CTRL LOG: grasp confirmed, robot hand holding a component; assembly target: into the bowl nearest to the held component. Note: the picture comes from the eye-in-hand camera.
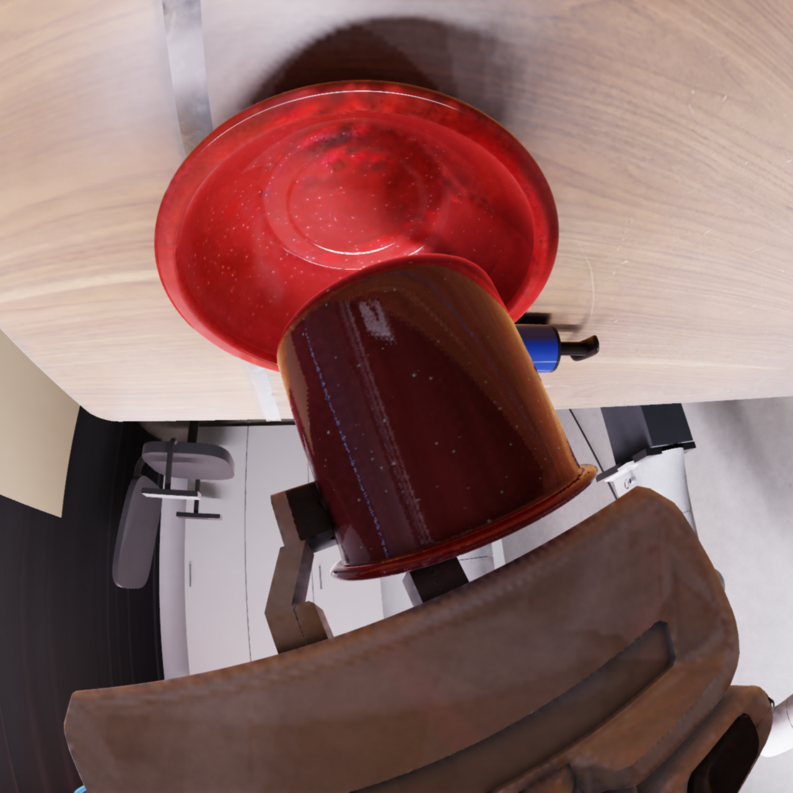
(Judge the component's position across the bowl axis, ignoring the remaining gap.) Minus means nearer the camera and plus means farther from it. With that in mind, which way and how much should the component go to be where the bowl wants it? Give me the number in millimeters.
+1.9 mm
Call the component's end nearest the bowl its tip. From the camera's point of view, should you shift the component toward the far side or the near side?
The far side
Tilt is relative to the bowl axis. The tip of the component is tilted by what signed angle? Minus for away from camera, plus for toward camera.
+11°
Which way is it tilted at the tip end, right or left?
left
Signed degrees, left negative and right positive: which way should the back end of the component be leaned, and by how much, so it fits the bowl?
-16°
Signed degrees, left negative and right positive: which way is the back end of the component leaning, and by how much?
+16°
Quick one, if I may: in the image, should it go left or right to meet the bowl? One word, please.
left
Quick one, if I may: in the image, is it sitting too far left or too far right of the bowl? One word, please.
right
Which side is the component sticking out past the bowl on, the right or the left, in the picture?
right
